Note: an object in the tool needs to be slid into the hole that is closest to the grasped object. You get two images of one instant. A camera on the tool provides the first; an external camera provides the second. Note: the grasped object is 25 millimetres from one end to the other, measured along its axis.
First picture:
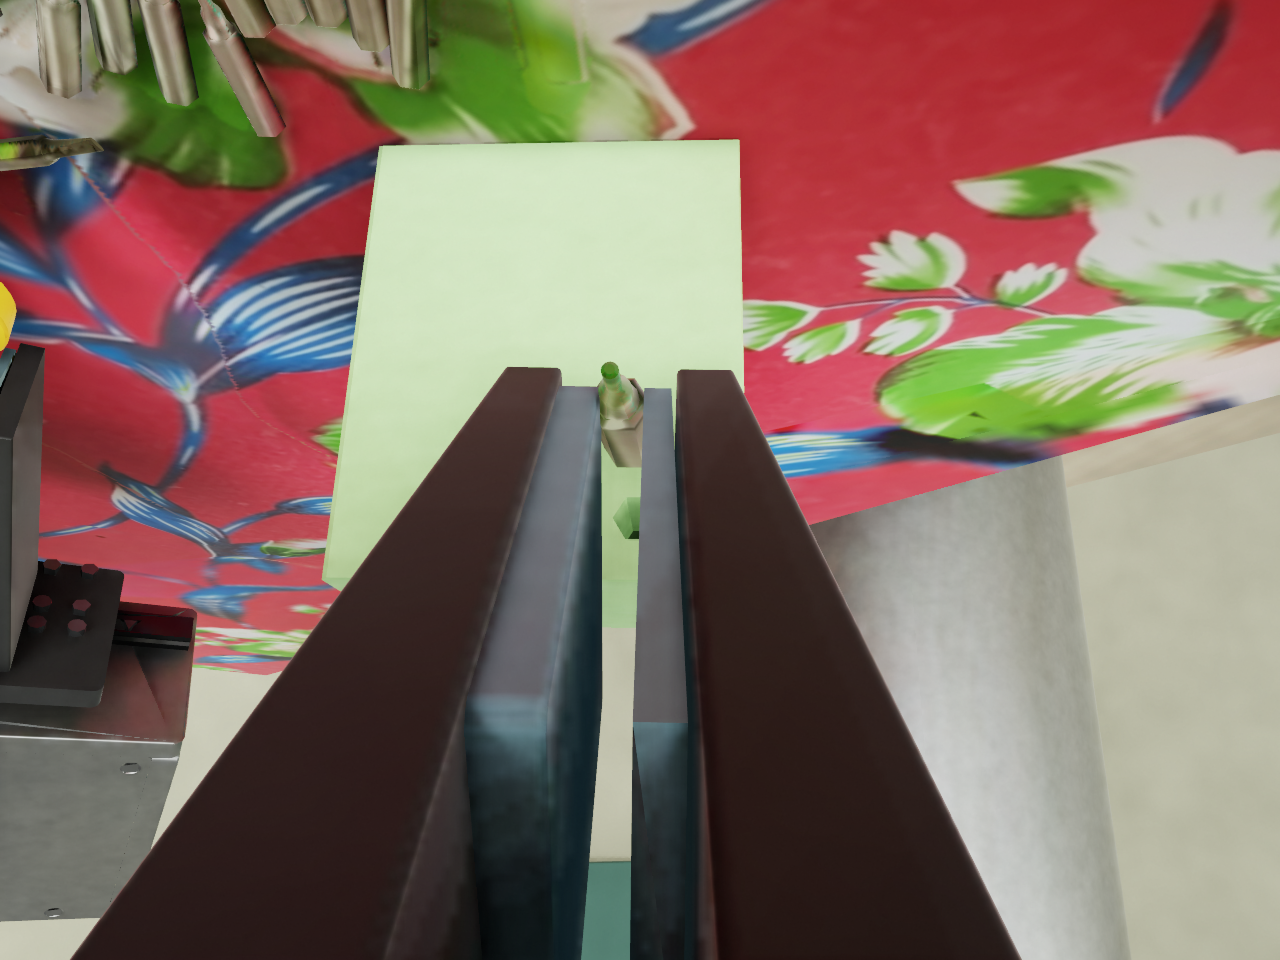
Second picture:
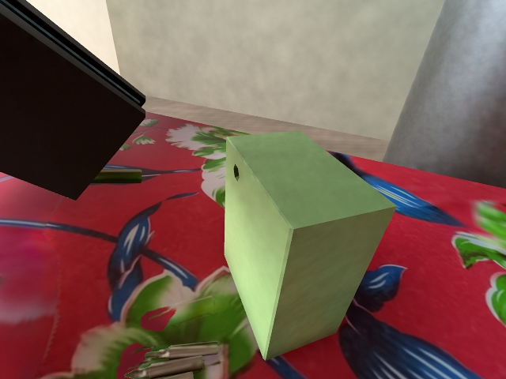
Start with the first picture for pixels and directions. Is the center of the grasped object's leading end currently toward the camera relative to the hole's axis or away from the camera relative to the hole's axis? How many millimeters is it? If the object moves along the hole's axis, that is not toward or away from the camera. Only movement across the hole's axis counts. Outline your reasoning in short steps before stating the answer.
The first picture: leading end at (630, 448), hole at (638, 517)
The second picture: leading end at (141, 176), hole at (236, 172)
Let g be the gap along the axis, d the offset away from the first picture's camera, and s the offset to the right in the first picture
s ≈ 0.4 mm
In the first picture it looks 6.3 mm out along the axis: 0.29 g + 0.96 d - 0.01 s = 6.3
In the second picture it looks 28.9 mm out along the axis: 0.96 g + 0.11 d + 0.26 s = 28.9
Solving: g = 30.3 mm, d = -2.6 mm
So: toward, 2.6 mm

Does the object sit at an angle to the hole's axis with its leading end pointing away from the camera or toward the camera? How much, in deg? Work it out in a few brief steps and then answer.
If it were straight, the object would be seen about 21° from end-on
It's seen about 12° from end-on
Its tail end leans 21 - 12 = 9° toward the camera, so its leading end points away from the camera
So: away, 9°

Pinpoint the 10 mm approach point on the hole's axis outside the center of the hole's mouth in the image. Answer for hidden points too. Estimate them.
(634, 492)

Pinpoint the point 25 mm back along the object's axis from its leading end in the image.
(609, 369)

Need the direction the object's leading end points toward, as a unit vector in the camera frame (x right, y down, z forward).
[0.04, 0.17, 0.98]

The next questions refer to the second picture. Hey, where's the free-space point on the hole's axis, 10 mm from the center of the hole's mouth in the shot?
(207, 176)

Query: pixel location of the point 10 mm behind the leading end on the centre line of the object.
(104, 175)

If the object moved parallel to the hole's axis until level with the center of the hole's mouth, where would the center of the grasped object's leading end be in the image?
(235, 165)

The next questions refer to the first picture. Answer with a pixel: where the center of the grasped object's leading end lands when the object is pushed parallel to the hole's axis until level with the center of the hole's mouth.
(645, 538)

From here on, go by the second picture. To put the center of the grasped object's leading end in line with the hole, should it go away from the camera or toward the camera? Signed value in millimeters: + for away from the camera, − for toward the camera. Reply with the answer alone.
0.6

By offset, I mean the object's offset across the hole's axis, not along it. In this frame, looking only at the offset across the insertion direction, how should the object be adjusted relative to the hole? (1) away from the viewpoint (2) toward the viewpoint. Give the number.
1
